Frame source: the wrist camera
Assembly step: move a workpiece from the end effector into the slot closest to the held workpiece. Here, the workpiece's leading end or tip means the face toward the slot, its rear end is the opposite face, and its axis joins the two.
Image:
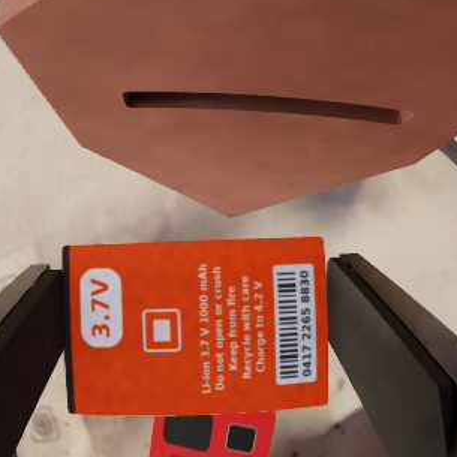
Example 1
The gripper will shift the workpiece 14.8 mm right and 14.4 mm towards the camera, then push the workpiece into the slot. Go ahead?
No. Tilt the workpiece's rear end 4.1° left, pivoting on its leading end. Then make that move, and guide it straight in.
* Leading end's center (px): (193, 241)
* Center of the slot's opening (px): (274, 104)
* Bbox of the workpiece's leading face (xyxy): [60, 235, 325, 247]
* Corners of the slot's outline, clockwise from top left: (121, 91), (416, 112), (402, 125), (126, 107)
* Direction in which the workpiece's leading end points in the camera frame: [-0.03, -0.99, 0.12]
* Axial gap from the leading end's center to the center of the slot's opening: 22.4 mm
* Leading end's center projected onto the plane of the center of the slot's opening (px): (197, 135)
